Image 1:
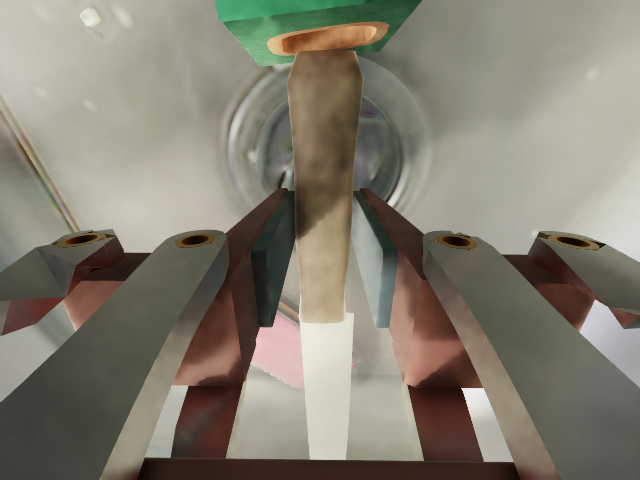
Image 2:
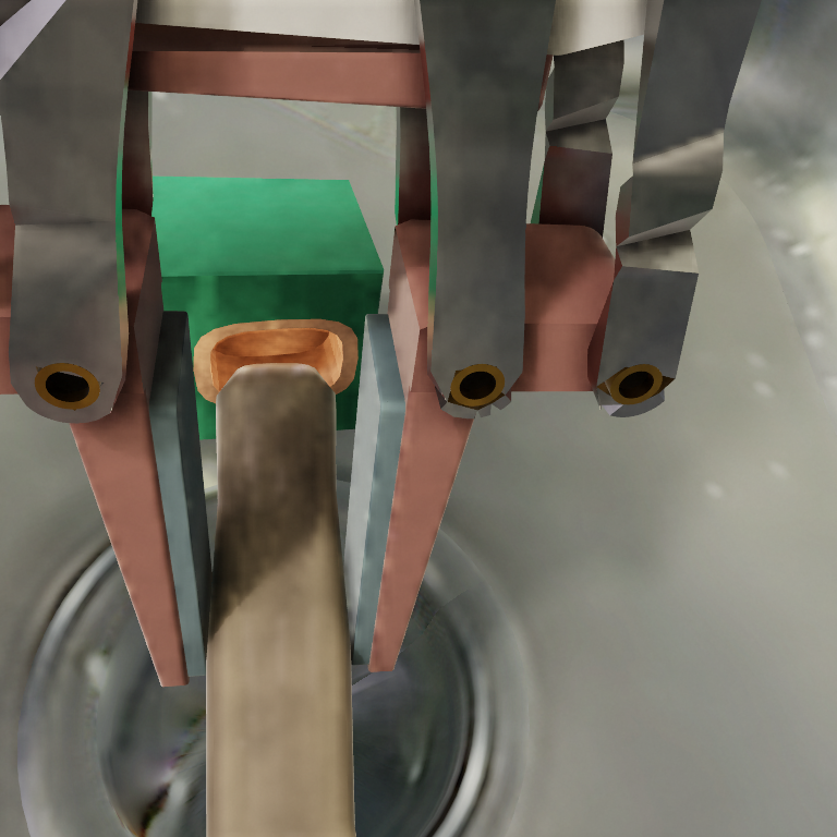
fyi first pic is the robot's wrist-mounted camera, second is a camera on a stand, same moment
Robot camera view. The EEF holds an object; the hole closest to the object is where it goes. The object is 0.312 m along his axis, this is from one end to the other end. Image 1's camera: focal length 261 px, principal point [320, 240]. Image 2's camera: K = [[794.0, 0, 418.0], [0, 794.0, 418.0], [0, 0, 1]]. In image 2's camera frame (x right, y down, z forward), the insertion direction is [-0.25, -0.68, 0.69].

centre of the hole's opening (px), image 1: [326, 40]
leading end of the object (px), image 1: [325, 49]
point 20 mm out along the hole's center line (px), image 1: [332, 114]
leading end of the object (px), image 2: [276, 379]
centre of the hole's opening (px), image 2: [277, 364]
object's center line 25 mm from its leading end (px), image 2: [278, 467]
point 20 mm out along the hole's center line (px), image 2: [290, 428]
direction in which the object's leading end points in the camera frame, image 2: [-0.13, -0.72, 0.68]
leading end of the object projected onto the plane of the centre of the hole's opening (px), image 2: [276, 374]
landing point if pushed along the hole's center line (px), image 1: [325, 43]

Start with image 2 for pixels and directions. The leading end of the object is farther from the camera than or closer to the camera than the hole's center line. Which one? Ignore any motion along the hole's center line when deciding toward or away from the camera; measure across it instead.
farther

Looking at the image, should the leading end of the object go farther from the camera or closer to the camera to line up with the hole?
closer

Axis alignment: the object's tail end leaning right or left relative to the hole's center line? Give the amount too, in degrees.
7° left

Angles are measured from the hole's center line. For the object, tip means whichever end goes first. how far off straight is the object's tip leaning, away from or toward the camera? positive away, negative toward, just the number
-2°

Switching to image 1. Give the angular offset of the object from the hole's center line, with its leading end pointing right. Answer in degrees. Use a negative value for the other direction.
7

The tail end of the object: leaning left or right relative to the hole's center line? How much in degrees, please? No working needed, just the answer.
7° left
